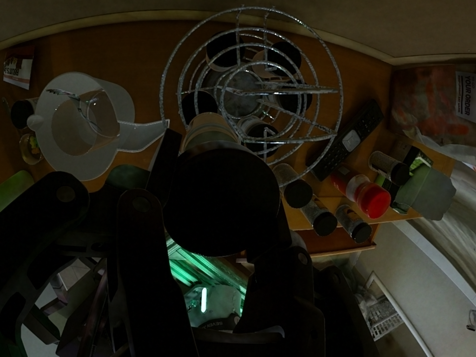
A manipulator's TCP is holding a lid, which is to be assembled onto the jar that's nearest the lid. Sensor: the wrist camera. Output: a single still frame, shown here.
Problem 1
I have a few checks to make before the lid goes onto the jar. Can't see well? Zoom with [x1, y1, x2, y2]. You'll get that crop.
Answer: [110, 90, 330, 310]
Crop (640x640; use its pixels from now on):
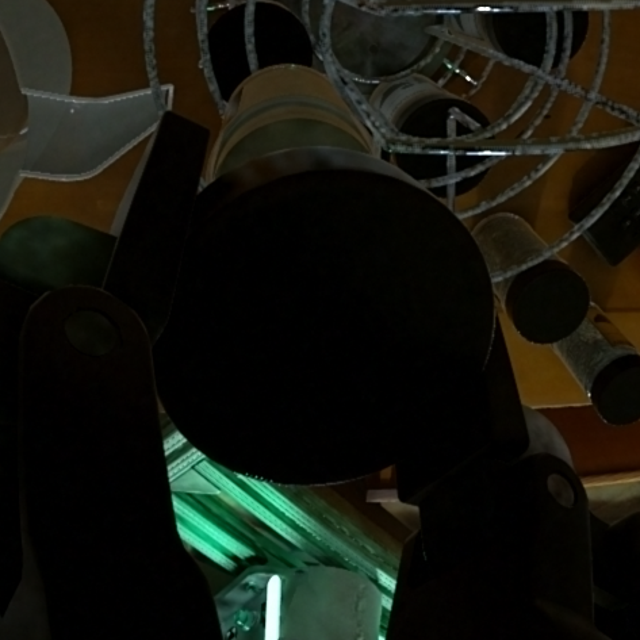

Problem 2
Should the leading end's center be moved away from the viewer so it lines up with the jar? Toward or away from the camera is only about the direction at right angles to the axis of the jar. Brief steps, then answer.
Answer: Leading end at [311, 305], jar at [295, 188]
Gap along the axis ≈ 72.0 mm
Pushed straight on, it lands at [292, 166]
Its miss has a component of 22.2 px toward the viewer
Scale that way ≈ 3.99 px/mm
Offset = 22.2 / 3.99 = 5.6 mm
So: Yes

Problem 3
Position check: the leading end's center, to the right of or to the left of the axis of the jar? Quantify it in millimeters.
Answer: Left, 0.1 mm

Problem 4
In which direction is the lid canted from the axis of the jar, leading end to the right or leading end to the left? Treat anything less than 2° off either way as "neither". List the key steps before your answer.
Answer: Leading end at [311, 305]
10 mm back along its center line: [325, 338]
If it were straight, that would be at [316, 341]
The difference has a component of 9.9 px to the right
At about 7.96 px/mm, that's 9.9 / 7.96 = 1.2 mm
Its rear end leans asin(1.2 / 10) = 7° that way, so its leading end points to the left
So: Left

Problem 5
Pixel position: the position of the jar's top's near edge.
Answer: [286, 113]

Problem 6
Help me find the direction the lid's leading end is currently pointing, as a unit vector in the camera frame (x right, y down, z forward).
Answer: [-0.27, -0.36, 0.89]
